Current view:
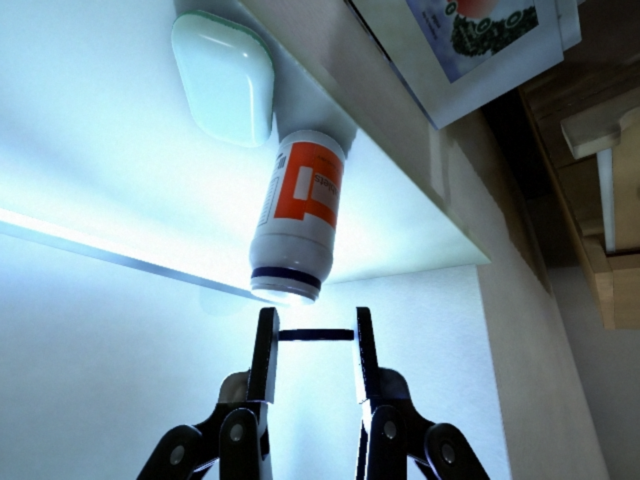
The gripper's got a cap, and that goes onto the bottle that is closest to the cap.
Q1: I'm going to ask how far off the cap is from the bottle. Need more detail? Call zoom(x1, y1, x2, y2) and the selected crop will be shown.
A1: zoom(200, 180, 430, 410)
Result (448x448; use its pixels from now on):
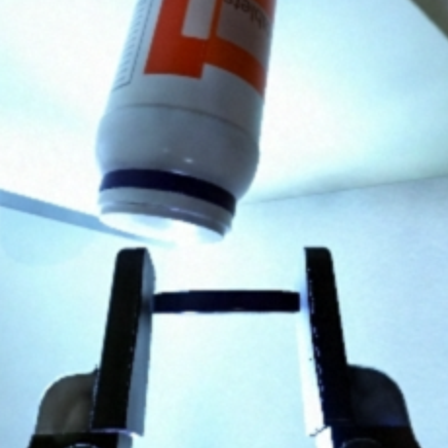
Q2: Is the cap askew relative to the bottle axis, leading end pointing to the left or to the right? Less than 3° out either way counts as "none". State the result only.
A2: left
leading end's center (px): [227, 293]
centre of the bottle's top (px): [161, 230]
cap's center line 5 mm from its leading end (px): [227, 314]
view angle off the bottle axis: 80.0°
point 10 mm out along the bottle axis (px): [154, 268]
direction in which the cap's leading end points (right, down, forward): [0.00, -0.91, 0.42]
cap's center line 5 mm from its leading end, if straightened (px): [224, 314]
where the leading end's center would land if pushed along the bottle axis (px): [234, 241]
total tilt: 7.9°
